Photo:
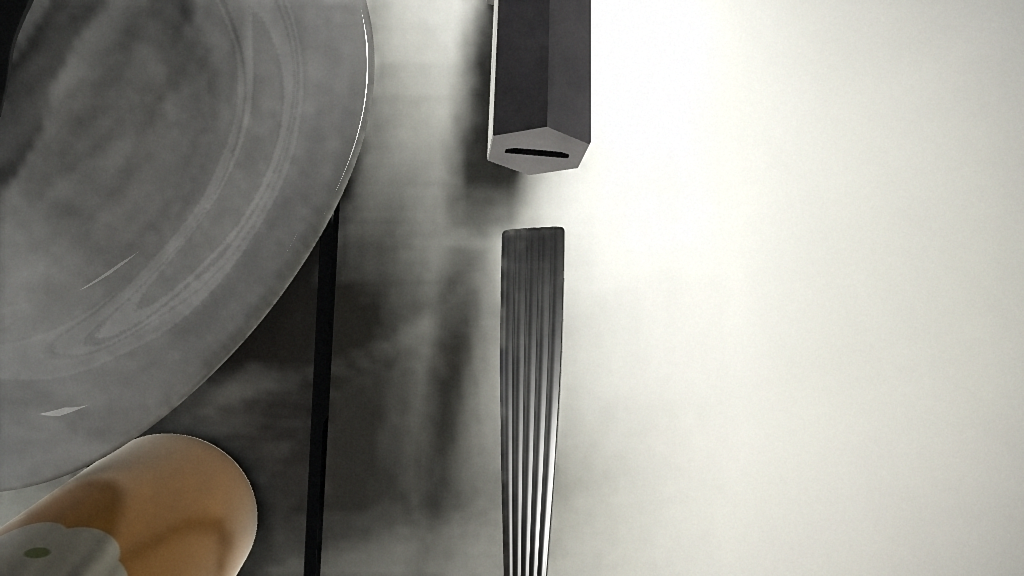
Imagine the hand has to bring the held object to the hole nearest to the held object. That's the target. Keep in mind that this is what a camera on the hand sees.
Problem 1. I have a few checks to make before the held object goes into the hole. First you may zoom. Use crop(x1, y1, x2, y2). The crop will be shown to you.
crop(340, 90, 720, 470)
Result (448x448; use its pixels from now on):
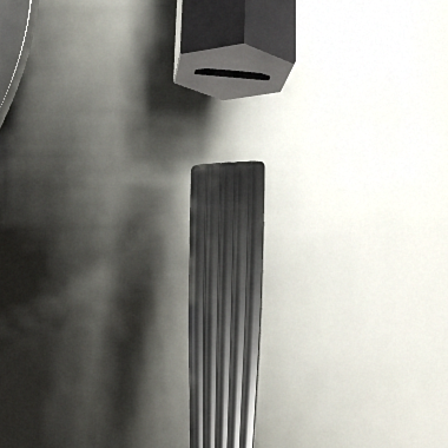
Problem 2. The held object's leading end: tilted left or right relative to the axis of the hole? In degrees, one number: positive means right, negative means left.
0
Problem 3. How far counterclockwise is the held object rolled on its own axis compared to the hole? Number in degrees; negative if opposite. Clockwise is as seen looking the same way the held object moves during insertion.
+19
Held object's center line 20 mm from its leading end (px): (226, 263)
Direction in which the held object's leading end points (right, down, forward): [0.03, -0.95, 0.31]
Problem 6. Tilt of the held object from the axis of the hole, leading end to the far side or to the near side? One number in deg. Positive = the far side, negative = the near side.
+2
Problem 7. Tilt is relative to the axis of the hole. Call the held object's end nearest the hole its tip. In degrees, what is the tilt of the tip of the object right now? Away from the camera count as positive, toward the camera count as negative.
+2°
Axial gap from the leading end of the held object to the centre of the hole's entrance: 21.7 mm
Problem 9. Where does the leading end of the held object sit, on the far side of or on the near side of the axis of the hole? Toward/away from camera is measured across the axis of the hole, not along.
Near side
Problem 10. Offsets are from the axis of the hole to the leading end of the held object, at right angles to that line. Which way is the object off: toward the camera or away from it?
Toward the camera, 6.4 mm.
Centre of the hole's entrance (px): (232, 74)
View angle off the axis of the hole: 64°
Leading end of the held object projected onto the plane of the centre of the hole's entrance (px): (230, 59)
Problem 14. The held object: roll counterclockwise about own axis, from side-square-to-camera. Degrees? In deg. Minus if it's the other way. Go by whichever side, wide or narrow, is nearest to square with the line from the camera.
+11
